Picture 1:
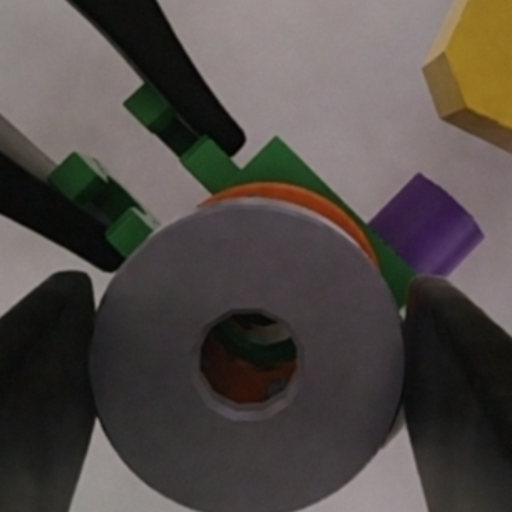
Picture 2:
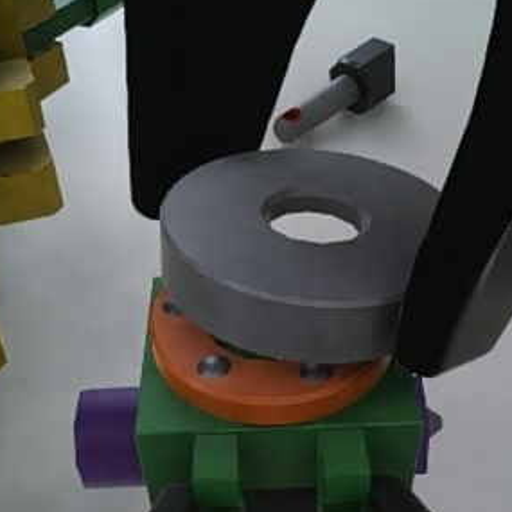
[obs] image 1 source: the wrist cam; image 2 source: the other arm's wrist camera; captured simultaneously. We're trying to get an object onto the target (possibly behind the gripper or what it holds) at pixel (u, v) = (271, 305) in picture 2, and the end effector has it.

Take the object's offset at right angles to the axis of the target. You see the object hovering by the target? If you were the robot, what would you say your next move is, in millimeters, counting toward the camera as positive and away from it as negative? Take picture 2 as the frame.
+2.5 mm
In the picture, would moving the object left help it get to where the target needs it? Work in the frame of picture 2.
Yes
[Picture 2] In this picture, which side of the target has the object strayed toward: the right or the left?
It has strayed toward the right.
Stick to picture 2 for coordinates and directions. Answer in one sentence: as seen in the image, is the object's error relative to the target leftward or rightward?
Its error is rightward.
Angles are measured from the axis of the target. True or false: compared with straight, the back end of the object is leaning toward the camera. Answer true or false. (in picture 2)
false
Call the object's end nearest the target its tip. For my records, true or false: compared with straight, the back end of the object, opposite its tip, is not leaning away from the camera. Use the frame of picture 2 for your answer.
False
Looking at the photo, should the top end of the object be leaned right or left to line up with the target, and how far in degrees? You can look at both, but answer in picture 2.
Left, 6°
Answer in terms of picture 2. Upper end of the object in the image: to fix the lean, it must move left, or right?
left
